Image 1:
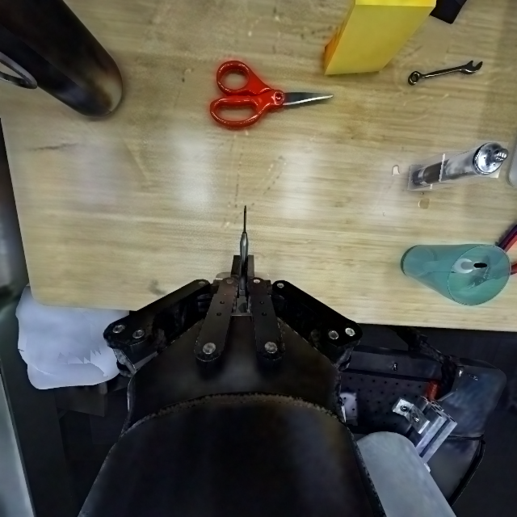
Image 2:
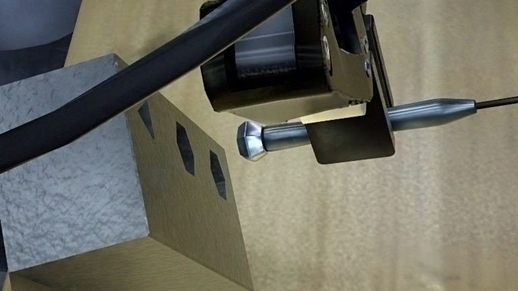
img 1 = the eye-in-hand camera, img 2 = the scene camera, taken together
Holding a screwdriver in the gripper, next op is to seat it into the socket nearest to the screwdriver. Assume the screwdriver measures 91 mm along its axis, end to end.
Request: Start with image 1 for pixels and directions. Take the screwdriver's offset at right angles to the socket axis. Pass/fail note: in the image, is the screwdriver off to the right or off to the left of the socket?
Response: Off to the left

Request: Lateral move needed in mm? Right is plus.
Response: 0.9 mm

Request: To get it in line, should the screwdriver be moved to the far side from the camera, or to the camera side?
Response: To the camera side, 5.6 mm.

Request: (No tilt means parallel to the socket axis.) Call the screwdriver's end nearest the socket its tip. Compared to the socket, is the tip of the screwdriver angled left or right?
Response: Left.

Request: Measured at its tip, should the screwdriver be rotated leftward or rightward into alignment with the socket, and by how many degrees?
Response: Rightward, 8.2°

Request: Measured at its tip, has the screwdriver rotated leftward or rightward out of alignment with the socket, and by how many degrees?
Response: Leftward, 8.2°
